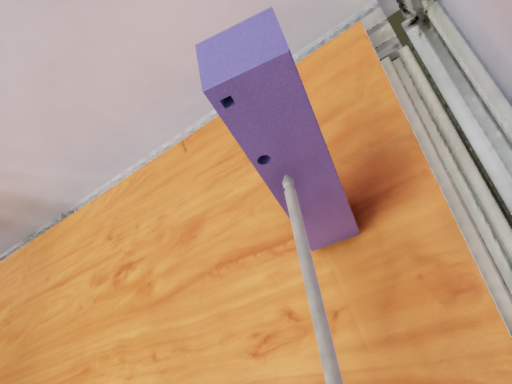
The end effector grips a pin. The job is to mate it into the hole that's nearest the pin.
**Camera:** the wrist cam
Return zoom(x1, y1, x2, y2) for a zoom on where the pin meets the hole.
zoom(250, 140, 350, 240)
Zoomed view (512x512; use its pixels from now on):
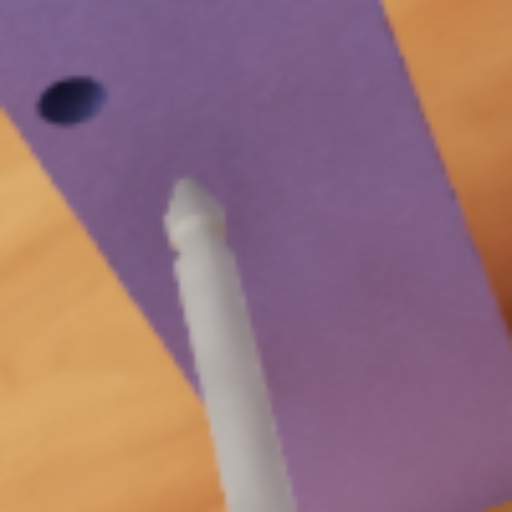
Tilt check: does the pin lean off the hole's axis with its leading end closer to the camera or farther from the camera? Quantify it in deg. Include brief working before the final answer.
Leading end at [186, 183]
30 mm back along its center line: [237, 402]
If it were straight, that would be at [257, 420]
The difference has a component of 19.8 px closer to the camera
At about 5.32 px/mm, that's 19.8 / 5.32 = 3.7 mm
Its tail end leans asin(3.7 / 30) = 7° that way, so its leading end points farther from the camera
Final answer: farther, 7°
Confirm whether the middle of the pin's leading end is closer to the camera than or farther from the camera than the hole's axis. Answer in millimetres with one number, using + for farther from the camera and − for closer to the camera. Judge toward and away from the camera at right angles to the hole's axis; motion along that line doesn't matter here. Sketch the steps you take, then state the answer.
Leading end at [186, 183], hole at [72, 101]
Gap along the axis ≈ 10.0 mm
Pushed straight in, it lands at [165, 113]
Its miss has a component of 37.0 px farther from the camera
Scale that way ≈ 5.99 px/mm
Offset = 37.0 / 5.99 = 6.2 mm
Final answer: 6.2
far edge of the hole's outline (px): [78, 123]
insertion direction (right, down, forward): [-0.18, -0.79, 0.59]
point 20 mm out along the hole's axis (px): [110, 248]
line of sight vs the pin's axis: 46°
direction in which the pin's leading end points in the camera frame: [-0.11, -0.72, 0.68]
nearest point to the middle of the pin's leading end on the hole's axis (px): [90, 173]
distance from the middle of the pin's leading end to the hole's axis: 11.2 mm
